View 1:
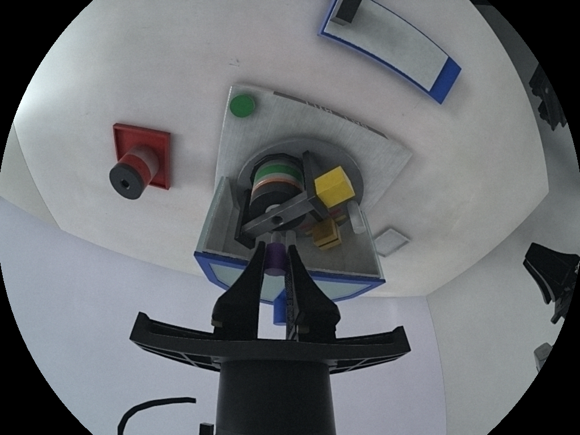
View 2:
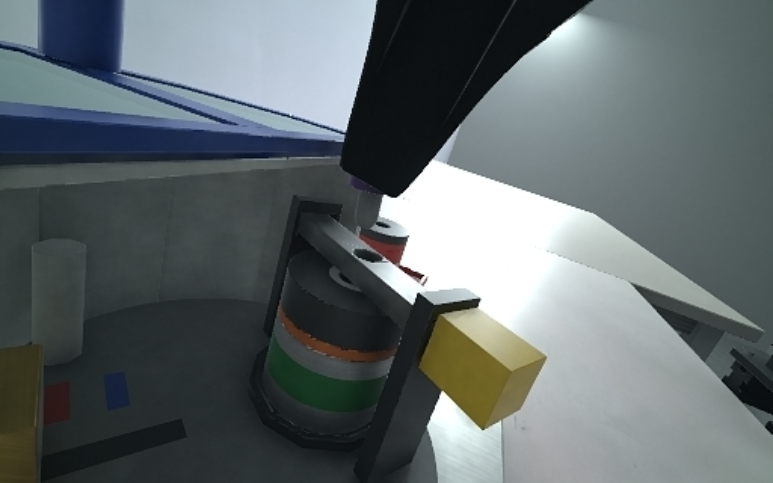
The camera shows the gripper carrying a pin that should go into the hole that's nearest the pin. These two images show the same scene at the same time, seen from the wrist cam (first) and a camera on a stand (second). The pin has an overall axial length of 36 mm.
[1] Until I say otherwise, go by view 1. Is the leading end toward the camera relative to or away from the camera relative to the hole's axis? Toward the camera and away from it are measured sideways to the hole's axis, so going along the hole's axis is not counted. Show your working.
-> View 1: leading end at (276, 233), hole at (277, 220)
View 2: leading end at (364, 226), hole at (367, 255)
Let g be the gap along the axis, d the offset away from view 1's camera, and s the offset to the right in view 1
s ≈ -0.1 mm
In view 1 it looks 10.5 mm out along the axis: 0.75 g + 0.66 d = 10.5
In view 2 it looks -4.3 mm across the axis (right is positive): -1.0 d + 0.02 s = -4.3
Solving: g = 10.2 mm, d = 4.3 mm
Answer: away

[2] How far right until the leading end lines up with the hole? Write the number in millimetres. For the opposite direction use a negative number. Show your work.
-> Leading end at (276, 233), hole at (277, 220)
Gap along the axis ≈ 10.3 mm
Pushed straight in, it lands at (277, 223)
Its miss has a component of 0.2 px left
Scale that way ≈ 1.15 px/mm
Offset = 0.2 / 1.15 = 0.2 mm
Answer: +0.2

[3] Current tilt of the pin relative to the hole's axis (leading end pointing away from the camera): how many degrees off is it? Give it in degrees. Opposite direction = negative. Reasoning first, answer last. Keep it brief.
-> If it were straight, the pin would be seen about 52° from end-on
It's seen about 56° from end-on
Its back end leans 56 - 52 = 4° away from the camera, so its leading end points toward the camera
Answer: -4

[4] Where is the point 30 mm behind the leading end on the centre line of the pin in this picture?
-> (275, 265)

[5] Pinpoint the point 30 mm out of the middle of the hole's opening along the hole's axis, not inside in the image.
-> (276, 249)

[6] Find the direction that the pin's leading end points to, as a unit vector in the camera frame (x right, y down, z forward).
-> [0.01, -0.78, 0.62]

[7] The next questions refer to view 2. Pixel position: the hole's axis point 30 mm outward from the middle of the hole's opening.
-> (391, 177)

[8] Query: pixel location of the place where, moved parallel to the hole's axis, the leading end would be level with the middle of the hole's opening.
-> (356, 251)
